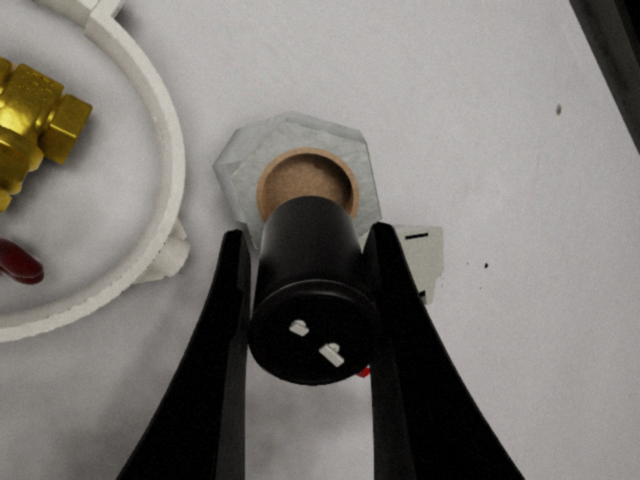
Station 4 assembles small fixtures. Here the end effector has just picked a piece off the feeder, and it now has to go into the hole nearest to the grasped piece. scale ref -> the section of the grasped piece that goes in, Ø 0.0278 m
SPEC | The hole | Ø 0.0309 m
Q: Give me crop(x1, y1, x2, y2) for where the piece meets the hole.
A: crop(210, 30, 540, 360)
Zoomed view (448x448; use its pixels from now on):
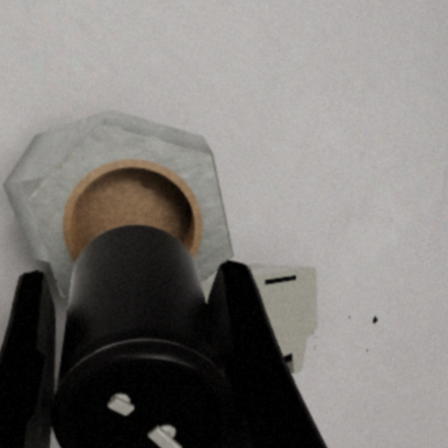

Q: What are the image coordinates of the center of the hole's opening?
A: (132, 229)

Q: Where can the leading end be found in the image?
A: (135, 279)

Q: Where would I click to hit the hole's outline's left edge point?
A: (70, 224)

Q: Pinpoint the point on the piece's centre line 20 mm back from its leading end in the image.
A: (138, 332)

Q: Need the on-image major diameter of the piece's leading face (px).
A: 124

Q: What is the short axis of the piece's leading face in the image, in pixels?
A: 106

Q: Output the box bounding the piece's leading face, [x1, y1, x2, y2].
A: [72, 222, 196, 329]

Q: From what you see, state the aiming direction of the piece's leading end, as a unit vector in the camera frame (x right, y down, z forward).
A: [-0.05, -0.52, 0.85]

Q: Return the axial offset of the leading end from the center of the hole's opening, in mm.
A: 18.5

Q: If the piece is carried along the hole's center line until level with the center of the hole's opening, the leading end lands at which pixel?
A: (136, 250)

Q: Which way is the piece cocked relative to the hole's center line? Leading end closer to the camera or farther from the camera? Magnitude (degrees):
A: 7° closer

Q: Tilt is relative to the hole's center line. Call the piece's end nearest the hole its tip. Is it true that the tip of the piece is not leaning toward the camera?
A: No

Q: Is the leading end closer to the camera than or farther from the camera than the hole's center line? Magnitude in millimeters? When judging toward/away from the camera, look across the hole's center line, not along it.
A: 5.4 mm farther

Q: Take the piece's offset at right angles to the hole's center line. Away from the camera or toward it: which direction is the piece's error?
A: Away from the camera.

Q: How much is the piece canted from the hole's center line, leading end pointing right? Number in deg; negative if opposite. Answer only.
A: -4

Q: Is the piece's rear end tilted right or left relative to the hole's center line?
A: right
